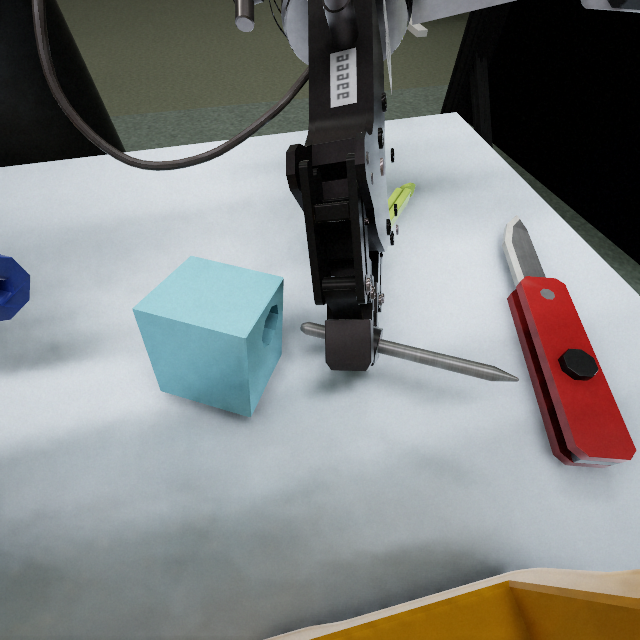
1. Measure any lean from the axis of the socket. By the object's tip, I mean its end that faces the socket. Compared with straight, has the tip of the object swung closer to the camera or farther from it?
farther
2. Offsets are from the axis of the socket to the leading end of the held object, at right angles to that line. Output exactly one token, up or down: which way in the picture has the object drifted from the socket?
up
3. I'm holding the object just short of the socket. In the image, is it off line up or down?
up
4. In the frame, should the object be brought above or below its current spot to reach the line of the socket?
Below
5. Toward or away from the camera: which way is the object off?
Away from the camera
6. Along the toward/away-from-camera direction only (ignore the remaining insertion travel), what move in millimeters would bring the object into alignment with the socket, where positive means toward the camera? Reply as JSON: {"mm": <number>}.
{"mm": 11.8}
